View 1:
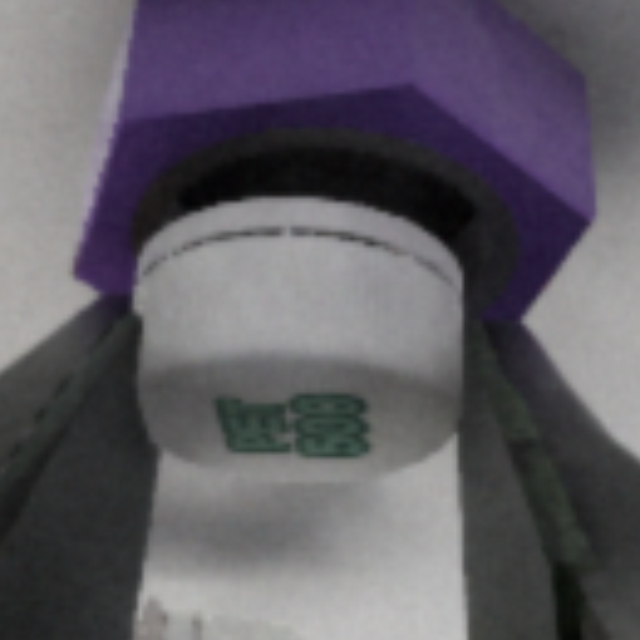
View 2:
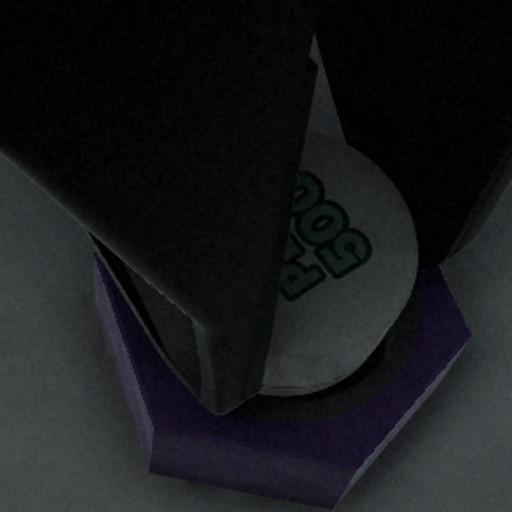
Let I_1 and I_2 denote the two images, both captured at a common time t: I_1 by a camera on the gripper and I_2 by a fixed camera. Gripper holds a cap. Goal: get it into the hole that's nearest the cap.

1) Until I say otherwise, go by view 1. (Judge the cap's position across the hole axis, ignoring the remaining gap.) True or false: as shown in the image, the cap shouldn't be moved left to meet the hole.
True
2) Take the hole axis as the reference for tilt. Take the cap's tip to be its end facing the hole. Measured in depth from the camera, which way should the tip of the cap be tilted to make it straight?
Away from the camera
